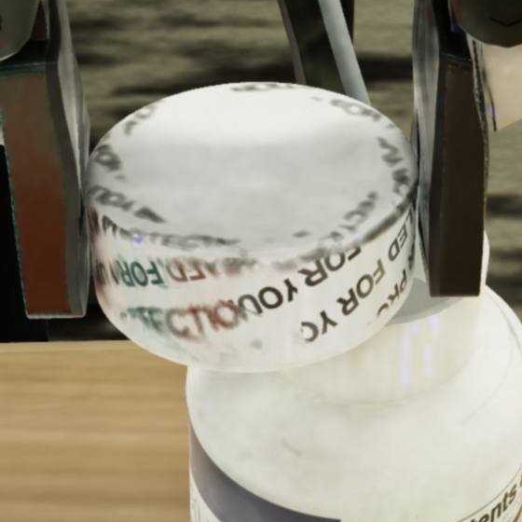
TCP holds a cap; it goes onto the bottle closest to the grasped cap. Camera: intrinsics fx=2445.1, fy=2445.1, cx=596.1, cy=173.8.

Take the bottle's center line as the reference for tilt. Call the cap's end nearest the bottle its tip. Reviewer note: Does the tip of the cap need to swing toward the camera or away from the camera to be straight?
The tip needs to swing 5° away from the camera.

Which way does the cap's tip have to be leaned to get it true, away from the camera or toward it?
Away

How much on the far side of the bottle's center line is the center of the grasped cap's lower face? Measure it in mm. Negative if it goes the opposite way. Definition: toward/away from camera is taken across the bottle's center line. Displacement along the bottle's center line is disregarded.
-11

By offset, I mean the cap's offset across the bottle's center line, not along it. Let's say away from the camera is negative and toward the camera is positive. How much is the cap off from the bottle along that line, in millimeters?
+11 mm

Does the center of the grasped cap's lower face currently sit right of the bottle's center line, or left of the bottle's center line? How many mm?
left, 14 mm

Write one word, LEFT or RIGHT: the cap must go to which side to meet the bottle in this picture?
RIGHT

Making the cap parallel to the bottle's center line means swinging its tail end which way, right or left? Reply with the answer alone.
right

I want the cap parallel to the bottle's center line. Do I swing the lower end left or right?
left
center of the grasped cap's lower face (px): (255, 282)
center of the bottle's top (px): (368, 245)
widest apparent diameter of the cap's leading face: 315 px
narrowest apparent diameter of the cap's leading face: 182 px
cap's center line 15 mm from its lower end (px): (252, 179)
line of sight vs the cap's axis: 54°
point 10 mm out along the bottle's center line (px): (370, 183)
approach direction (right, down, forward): [-0.08, 0.79, 0.61]
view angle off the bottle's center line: 50°
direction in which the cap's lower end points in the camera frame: [-0.05, 0.83, 0.55]
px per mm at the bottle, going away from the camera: 5.1
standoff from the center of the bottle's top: 3 mm
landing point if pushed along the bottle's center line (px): (255, 301)
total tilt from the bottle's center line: 5°
